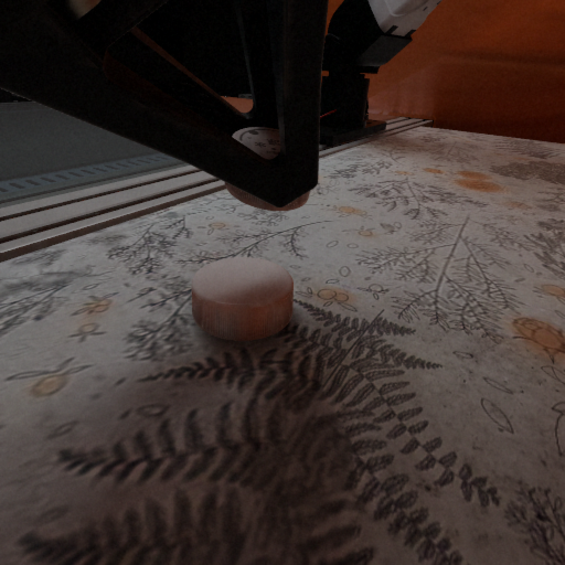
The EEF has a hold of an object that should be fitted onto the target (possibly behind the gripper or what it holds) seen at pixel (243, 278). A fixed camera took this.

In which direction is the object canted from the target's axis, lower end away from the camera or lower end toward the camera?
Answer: away

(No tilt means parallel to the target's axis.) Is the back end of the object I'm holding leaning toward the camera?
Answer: Yes.
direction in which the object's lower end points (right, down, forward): [-0.20, 0.72, 0.66]

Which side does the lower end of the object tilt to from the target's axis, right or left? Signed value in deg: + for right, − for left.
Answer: -8

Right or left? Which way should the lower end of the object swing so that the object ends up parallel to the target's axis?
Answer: right
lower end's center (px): [267, 187]
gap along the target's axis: 3.39 cm
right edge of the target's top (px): [293, 278]
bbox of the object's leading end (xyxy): [224, 166, 308, 211]

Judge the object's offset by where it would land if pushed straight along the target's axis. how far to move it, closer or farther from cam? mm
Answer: closer, 3.2 mm
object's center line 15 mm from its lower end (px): [275, 145]
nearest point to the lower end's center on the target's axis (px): [242, 189]
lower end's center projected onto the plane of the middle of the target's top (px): [264, 274]
